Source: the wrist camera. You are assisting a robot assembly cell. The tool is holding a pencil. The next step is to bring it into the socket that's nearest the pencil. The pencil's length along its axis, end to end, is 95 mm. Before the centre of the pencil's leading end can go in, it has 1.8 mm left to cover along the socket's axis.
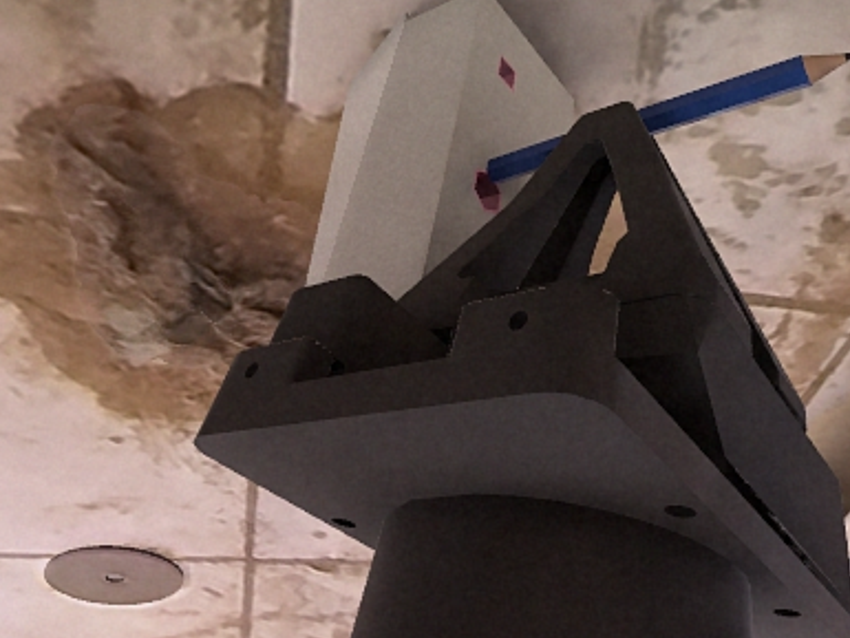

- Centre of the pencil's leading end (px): [493, 171]
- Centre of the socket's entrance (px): [487, 191]
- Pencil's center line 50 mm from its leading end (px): [663, 116]
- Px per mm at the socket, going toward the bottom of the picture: 3.7
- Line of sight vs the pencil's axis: 59°
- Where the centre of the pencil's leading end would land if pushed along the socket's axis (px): [488, 173]
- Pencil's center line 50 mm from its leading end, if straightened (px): [664, 116]

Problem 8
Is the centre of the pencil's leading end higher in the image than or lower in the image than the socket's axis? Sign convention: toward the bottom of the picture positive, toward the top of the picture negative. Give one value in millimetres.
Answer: -4.5

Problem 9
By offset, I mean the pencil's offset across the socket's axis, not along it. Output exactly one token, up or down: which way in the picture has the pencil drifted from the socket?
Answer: up

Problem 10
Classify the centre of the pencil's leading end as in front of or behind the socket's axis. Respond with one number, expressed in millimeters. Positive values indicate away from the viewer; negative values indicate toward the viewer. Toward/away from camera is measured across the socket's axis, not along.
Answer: 3.0
